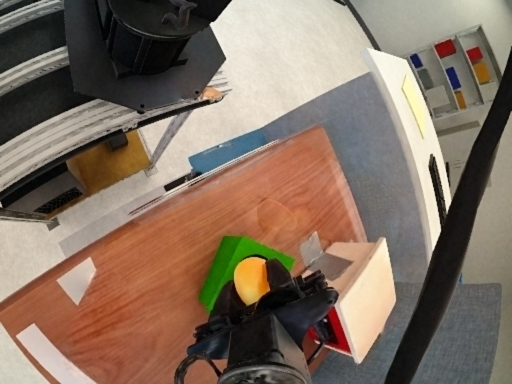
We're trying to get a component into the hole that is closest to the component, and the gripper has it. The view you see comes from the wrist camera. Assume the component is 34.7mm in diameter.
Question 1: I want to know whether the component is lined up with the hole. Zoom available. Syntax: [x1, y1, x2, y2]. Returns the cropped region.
[190, 220, 290, 320]
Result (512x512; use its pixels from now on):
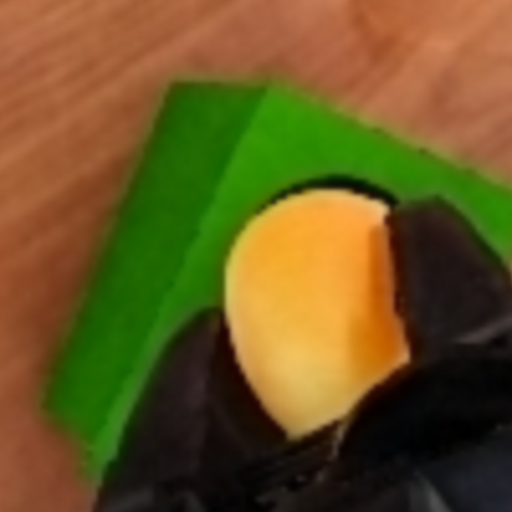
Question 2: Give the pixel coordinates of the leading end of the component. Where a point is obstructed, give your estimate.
(328, 282)
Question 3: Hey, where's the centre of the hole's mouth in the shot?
(336, 274)
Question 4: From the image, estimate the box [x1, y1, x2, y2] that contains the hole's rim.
[235, 175, 436, 371]
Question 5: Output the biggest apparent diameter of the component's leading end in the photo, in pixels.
203 px
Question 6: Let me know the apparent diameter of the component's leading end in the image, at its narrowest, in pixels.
179 px
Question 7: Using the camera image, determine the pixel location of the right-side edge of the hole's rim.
(437, 273)
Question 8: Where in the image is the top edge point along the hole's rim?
(336, 175)
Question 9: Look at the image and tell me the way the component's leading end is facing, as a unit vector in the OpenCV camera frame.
[0.00, -0.06, 1.00]
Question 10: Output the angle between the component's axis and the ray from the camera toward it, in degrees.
24.8°
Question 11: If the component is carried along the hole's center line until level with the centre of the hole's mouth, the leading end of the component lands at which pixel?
(326, 276)
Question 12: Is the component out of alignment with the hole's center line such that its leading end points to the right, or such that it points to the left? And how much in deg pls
Right, 1.6°
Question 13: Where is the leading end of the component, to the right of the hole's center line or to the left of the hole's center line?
Left
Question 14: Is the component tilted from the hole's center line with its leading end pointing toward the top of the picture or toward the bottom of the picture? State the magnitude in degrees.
Up, 19.1°
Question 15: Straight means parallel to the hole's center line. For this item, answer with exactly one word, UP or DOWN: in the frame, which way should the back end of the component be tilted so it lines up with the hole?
UP
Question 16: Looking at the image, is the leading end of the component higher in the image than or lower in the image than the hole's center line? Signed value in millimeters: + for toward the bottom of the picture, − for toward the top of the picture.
0.3
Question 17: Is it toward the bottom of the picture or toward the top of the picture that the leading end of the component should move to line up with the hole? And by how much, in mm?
Up, 0.3 mm
